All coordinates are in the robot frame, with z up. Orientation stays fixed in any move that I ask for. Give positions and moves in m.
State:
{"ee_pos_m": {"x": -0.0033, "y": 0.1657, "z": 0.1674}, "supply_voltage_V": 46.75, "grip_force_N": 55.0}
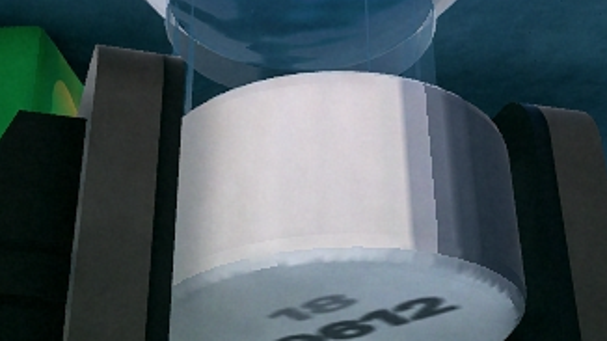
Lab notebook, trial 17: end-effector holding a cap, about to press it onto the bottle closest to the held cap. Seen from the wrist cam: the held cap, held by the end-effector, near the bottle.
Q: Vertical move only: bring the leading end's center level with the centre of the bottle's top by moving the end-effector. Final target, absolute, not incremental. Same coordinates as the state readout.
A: {"x": -0.0033, "y": 0.1657, "z": 0.1645}
